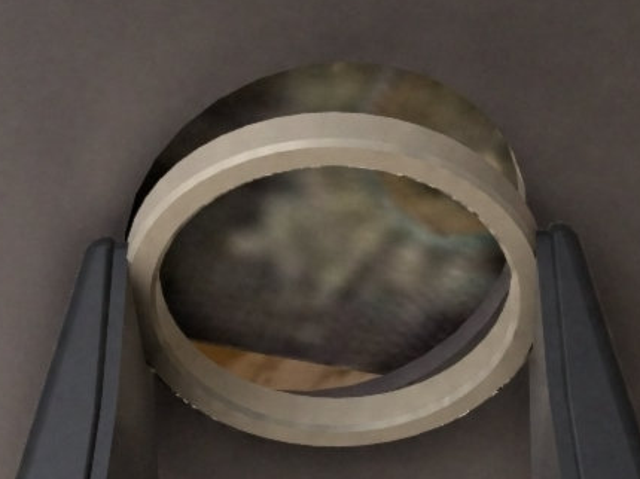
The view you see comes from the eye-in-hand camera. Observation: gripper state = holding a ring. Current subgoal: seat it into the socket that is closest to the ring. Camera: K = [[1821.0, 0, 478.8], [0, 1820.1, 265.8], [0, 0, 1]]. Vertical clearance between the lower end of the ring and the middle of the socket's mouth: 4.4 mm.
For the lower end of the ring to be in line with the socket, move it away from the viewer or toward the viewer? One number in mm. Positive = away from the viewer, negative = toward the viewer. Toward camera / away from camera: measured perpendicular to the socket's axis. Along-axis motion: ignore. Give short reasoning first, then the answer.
Leading end at [336, 275], socket at [330, 244]
Gap along the axis ≈ 4.4 mm
Pushed straight in, it lands at [325, 243]
Its miss has a component of 2.3 px toward the viewer
Scale that way ≈ 11.04 px/mm
Offset = 2.3 / 11.04 = 0.2 mm
Answer: 0.2
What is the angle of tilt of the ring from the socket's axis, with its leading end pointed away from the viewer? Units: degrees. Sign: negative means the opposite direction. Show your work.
Leading end at [336, 275]
10 mm back along its center line: [335, 374]
If it were straight, that would be at [363, 355]
The difference has a component of 11.6 px away from the viewer
At about 11.47 px/mm, that's 11.6 / 11.47 = 1.0 mm
Its tail end leans asin(1.0 / 10) = 6° that way, so its leading end points toward the viewer
Answer: -6
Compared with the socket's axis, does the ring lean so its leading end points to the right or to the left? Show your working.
Leading end at [336, 275]
10 mm back along its center line: [335, 374]
If it were straight, that would be at [363, 355]
The difference has a component of 32.5 px to the left
At about 14.6 px/mm, that's 32.5 / 14.6 = 2.2 mm
Its tail end leans asin(2.2 / 10) = 13° that way, so its leading end points to the right
Answer: Right
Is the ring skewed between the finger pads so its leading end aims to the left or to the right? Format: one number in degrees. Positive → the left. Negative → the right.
0
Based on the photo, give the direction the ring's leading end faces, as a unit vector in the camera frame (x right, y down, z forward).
[-0.05, -0.68, 0.74]
